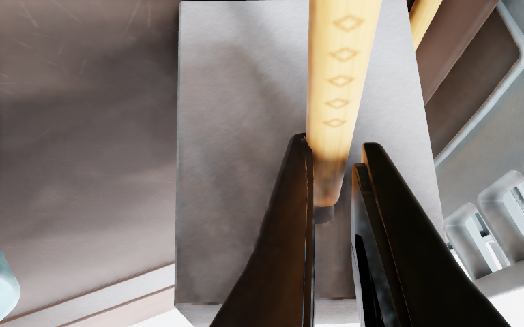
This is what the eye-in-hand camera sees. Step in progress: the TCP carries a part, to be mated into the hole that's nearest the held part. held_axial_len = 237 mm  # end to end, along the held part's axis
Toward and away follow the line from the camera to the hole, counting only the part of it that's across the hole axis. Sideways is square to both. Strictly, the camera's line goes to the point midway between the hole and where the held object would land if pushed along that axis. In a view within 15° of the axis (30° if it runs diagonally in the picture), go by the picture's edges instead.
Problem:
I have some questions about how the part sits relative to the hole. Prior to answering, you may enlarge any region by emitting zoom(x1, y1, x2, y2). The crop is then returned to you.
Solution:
zoom(270, 120, 390, 240)
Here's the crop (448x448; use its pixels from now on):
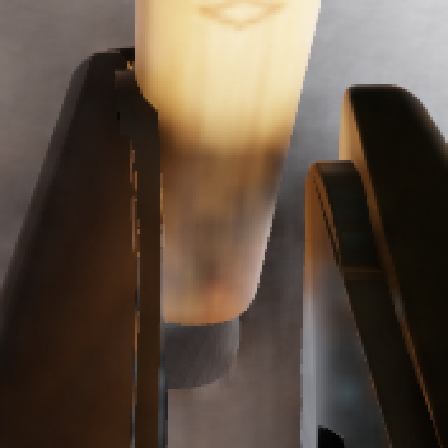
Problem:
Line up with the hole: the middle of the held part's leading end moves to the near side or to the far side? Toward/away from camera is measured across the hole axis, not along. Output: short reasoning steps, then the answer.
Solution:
Leading end at (193,273), hole at (169,321)
Gap along the axis ≈ 2.7 mm
Pushed straight in, it lands at (187,288)
Its miss has a component of 37.4 px to the far side
Scale that way ≈ 16.3 px/mm
Offset = 37.4 / 16.3 = 2.3 mm
Answer: Near side
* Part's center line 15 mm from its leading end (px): (205,172)
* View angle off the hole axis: 19°
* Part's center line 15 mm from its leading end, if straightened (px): (234,178)
